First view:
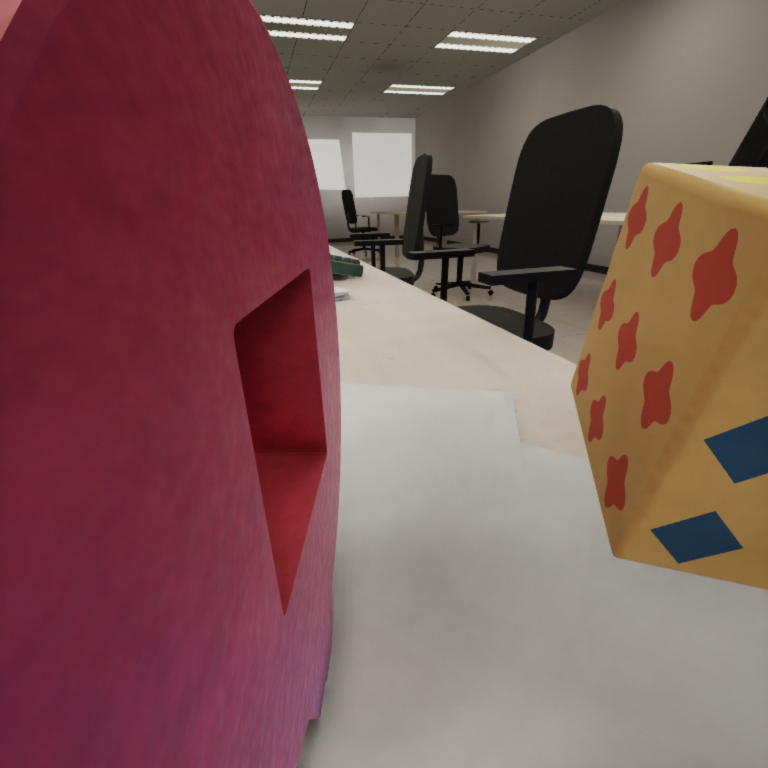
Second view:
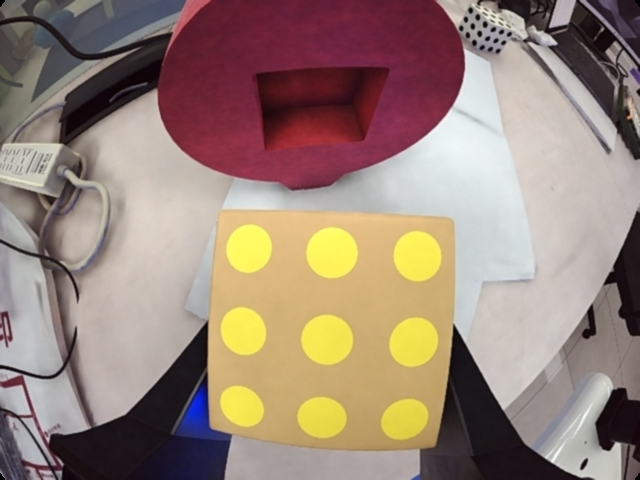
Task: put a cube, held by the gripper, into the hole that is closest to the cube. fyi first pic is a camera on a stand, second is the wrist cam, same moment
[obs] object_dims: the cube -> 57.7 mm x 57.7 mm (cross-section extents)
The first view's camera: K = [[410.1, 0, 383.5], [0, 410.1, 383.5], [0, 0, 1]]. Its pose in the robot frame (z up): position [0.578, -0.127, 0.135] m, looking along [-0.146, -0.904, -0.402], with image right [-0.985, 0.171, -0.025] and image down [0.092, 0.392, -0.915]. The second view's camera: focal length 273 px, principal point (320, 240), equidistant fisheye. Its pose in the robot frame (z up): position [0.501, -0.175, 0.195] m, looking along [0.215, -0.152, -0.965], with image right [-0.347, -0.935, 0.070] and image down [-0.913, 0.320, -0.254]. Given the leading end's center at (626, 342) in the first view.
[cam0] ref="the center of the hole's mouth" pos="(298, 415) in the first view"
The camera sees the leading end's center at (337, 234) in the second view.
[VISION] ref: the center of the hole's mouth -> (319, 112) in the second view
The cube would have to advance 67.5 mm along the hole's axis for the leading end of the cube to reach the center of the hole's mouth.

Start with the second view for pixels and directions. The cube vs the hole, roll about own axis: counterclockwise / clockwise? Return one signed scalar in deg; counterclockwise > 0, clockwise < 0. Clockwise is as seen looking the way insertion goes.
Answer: 9
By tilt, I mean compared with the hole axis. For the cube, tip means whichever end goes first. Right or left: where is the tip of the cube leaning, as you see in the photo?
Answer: right
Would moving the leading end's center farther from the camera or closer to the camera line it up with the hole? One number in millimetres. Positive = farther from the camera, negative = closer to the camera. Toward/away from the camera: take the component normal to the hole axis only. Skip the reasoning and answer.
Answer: 19.4
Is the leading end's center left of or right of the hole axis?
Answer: left
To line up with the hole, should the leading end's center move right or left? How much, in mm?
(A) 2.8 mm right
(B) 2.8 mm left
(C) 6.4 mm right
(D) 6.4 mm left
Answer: A
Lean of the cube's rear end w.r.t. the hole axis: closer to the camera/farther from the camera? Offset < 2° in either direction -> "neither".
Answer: farther
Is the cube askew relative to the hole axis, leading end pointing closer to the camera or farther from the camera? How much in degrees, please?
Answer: closer, 2°
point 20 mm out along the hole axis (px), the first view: (385, 414)
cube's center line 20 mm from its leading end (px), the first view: (743, 356)
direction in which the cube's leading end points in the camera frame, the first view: [-0.97, -0.15, 0.19]
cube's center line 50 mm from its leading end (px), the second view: (328, 385)
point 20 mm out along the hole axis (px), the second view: (326, 144)
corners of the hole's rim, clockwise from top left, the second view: (251, 74), (390, 67), (363, 141), (265, 151)
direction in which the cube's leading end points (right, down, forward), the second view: [0.06, -0.98, 0.17]
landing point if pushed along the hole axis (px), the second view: (307, 86)
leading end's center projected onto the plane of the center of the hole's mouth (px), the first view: (282, 348)
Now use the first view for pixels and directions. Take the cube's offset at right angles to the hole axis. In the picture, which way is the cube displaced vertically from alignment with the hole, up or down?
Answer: Up
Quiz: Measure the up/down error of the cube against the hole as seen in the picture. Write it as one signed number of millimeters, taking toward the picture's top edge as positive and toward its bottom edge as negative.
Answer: +14.3 mm
